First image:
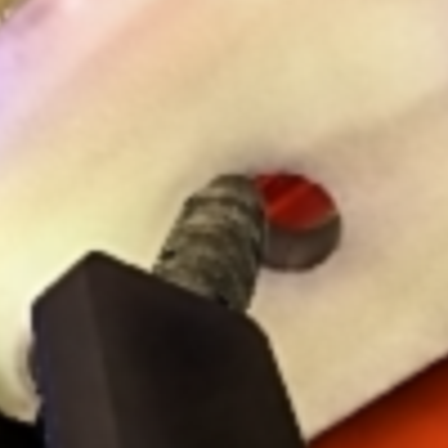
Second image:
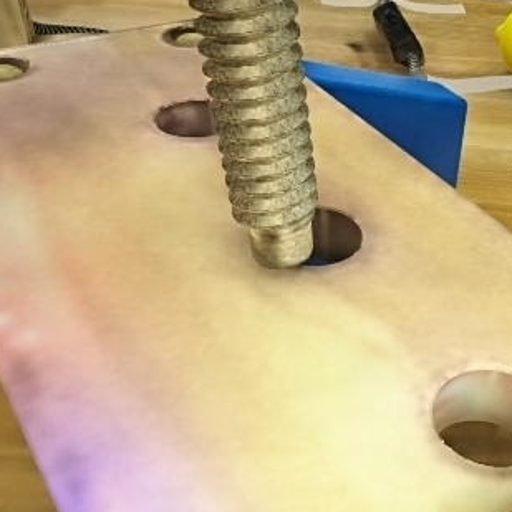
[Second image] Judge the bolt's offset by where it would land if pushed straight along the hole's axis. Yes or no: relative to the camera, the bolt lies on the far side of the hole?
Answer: No
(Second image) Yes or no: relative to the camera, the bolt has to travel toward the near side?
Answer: No
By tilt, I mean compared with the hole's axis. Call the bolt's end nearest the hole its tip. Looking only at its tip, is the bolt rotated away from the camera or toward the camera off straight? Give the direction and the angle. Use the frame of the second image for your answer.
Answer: Toward the camera, 2.4°
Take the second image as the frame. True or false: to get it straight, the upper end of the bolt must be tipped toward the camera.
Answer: True
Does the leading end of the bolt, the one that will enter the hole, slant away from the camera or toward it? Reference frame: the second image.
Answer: toward
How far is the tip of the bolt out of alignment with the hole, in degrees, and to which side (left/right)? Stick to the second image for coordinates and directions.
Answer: 4.4 degrees, right
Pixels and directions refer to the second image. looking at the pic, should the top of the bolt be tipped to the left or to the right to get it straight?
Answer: right
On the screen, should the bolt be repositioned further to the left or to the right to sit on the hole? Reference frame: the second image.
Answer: It should be repositioned further to the right.
